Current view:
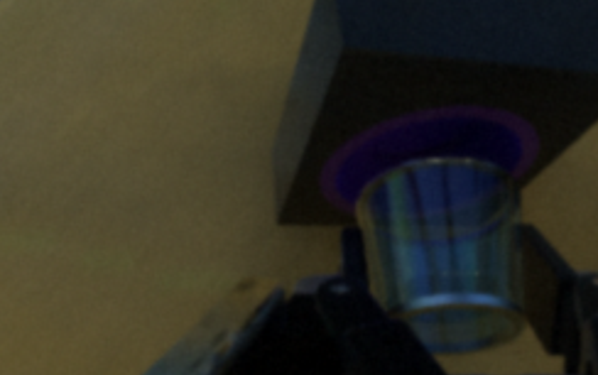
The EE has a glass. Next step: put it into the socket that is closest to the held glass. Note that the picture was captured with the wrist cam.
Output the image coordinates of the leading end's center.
(436, 205)
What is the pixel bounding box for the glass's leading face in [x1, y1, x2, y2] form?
[355, 154, 520, 244]
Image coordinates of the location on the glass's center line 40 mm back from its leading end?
(451, 332)
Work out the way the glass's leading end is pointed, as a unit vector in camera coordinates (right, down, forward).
[0.00, -0.82, 0.57]
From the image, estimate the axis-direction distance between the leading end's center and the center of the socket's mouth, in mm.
7 mm
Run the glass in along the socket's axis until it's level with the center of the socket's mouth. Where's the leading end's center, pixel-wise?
(432, 185)
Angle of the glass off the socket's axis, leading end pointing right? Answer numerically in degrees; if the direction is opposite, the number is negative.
5
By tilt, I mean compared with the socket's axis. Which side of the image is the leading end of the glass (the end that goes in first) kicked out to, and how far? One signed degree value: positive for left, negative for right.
-5°
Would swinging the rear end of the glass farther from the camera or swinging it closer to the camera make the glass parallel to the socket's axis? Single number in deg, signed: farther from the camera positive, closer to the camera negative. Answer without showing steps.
8
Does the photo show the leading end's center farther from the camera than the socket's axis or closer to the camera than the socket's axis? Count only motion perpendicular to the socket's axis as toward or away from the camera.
farther
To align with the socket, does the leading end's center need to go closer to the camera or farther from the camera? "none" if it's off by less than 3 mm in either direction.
closer
